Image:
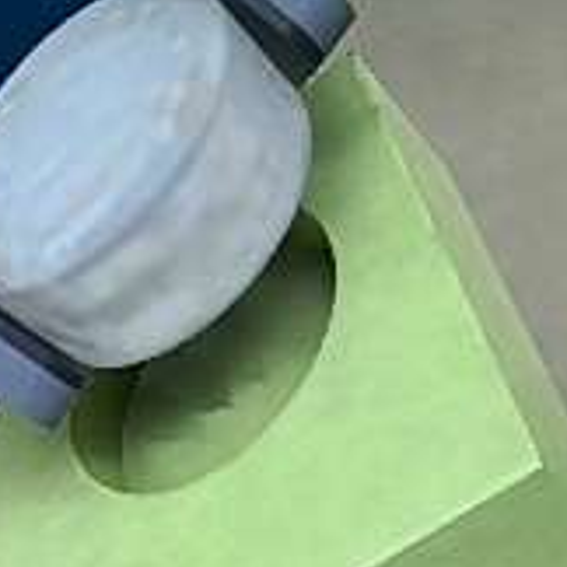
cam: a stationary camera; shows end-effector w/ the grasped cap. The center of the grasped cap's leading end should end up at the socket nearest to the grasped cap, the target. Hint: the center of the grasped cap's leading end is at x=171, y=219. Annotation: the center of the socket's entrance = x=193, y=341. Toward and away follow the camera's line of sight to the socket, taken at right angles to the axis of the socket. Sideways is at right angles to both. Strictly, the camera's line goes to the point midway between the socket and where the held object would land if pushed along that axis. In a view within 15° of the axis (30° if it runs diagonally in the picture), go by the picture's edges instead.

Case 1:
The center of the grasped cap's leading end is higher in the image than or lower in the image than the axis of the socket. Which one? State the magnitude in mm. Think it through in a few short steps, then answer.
Leading end at x=171, y=219, socket at x=193, y=341
Gap along the axis ≈ 11.6 mm
Pushed straight in, it lands at x=233, y=277
Its miss has a component of 75.0 px up in the image
Scale that way ≈ 8.51 px/mm
Offset = 75.0 / 8.51 = 8.8 mm
So: higher, 8.8 mm
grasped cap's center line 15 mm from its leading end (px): x=81, y=136
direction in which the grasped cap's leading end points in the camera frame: [0.59, 0.42, 0.69]
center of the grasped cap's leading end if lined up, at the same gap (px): x=129, y=287
